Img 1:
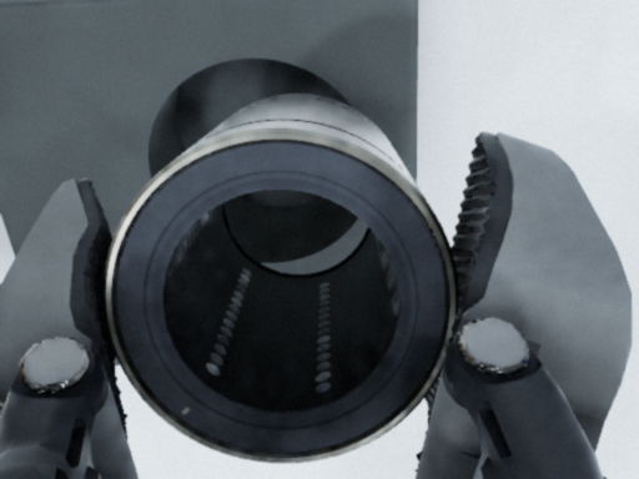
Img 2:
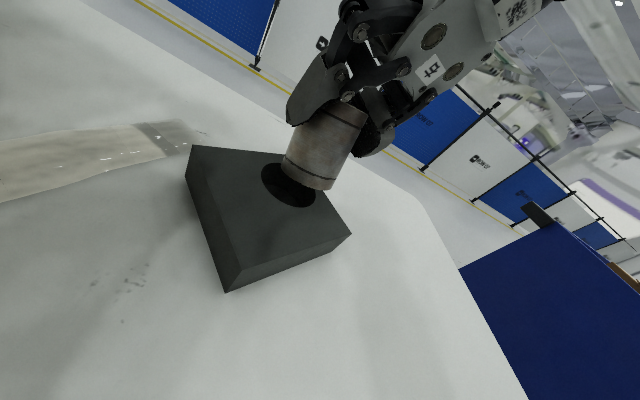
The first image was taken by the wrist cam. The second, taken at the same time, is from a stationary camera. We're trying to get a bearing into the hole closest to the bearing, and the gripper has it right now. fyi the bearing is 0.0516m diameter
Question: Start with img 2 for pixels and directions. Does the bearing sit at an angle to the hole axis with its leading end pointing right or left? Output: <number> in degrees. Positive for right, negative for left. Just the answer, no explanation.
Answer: 11
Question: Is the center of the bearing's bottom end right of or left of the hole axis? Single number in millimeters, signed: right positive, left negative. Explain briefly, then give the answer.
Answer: Leading end at [306, 176], hole at [290, 183]
Gap along the axis ≈ 13.5 mm
Pushed straight in, it lands at [299, 185]
Its miss has a component of 9.3 px right
Scale that way ≈ 1.05 px/mm
Offset = 9.3 / 1.05 = 8.9 mm
=> 8.9
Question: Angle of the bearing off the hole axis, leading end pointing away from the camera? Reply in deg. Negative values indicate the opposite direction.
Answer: -13
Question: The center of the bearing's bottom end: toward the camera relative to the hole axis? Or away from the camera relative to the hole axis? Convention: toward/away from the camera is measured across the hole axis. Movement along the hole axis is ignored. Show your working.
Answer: Img 2: leading end at [306, 176], hole at [290, 183]
Img 1: leading end at [298, 203], hole at [260, 169]
Let g be the gap along the axis, d the offset away from img 2's camera, and s the offset to the right in img 2
s ≈ 8.8 mm
In img 2 it looks 14.6 mm out along the axis: 0.82 g + 0.58 d - 0.02 s = 14.6
In img 1 it looks 5.4 mm out along the axis: 0.46 g - 0.75 d + 0.47 s = 5.4
Solving: g = 13.4 mm, d = 6.5 mm
=> away
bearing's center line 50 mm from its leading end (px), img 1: [287, 267]
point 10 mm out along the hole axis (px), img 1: [255, 187]
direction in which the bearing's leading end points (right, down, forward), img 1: [0.01, -0.26, 0.96]
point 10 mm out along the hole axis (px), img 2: [295, 176]
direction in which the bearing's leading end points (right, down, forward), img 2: [-0.41, 0.83, 0.38]
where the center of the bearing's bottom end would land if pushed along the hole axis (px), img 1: [303, 178]
